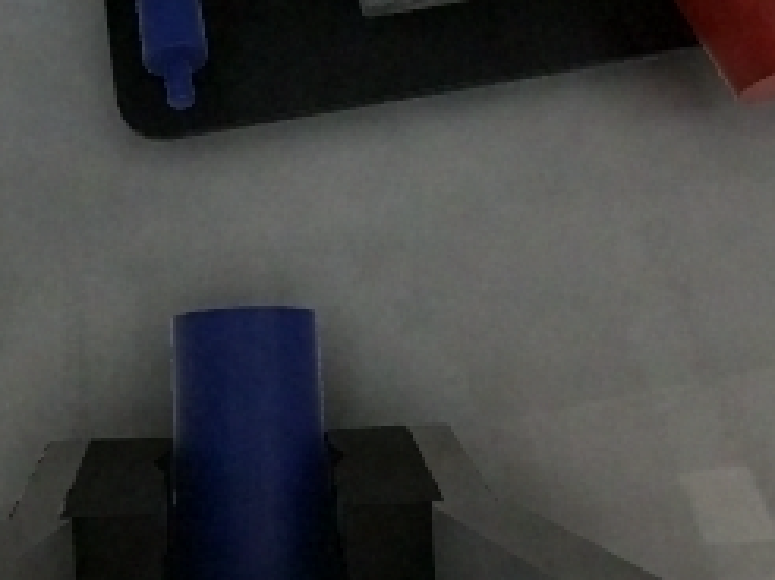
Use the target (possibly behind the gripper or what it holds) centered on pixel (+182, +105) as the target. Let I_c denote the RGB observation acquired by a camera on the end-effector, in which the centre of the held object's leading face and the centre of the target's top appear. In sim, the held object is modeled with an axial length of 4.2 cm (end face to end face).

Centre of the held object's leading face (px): [243, 317]
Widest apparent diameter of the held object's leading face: 145 px
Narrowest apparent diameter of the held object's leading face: 18 px
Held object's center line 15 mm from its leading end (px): [250, 447]
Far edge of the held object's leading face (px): [244, 325]
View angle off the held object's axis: 83 deg
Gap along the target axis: 35 mm
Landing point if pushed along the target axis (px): [203, 80]
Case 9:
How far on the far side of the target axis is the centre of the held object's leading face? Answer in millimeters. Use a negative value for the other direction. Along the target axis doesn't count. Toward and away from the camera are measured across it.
-8
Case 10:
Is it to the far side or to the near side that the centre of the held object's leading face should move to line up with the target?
Far side
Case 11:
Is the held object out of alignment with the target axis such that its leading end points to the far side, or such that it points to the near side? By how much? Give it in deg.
1 deg to the near side
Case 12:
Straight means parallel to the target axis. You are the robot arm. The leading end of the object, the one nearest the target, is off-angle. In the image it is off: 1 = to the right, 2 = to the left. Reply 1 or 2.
1
